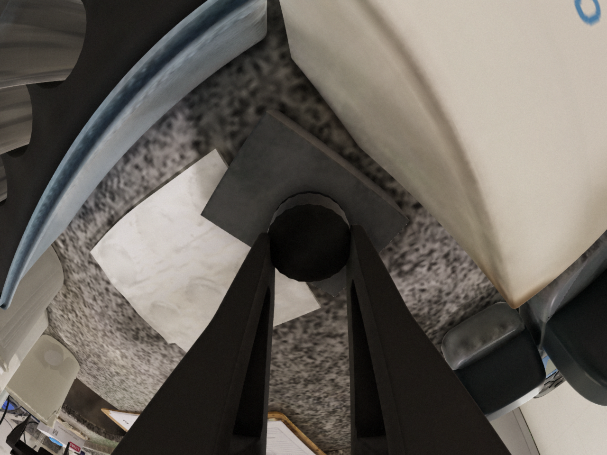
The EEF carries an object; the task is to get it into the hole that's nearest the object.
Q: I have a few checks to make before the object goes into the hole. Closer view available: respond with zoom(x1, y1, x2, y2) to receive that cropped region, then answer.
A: zoom(240, 130, 420, 310)
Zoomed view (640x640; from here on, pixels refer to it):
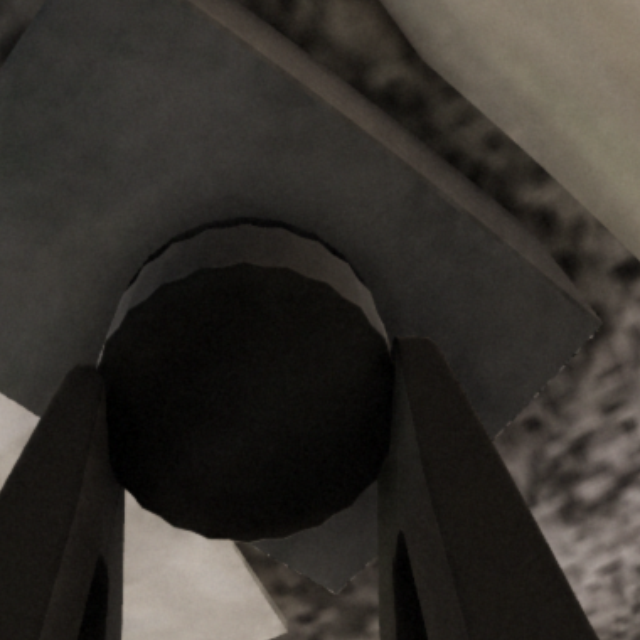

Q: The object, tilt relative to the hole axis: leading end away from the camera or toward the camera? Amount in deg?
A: Away, 3.7°

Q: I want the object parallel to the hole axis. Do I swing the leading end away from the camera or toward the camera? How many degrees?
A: Toward, 3.7°

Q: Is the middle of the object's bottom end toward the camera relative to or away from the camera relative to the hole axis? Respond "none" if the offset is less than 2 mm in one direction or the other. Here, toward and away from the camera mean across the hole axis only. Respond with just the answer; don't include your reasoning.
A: Toward

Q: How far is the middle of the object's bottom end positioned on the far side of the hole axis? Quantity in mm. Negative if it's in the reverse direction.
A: -4.1
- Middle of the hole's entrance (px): [246, 341]
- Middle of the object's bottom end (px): [247, 354]
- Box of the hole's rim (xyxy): [116, 216, 377, 451]
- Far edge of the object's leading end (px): [249, 473]
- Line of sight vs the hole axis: 26.2°
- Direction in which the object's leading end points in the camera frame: [0.02, -0.39, 0.92]
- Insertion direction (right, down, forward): [0.01, -0.45, 0.89]
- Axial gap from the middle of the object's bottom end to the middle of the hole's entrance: 10.9 mm
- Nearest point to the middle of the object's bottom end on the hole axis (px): [247, 392]
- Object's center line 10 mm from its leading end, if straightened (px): [248, 408]
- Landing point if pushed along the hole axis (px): [246, 305]
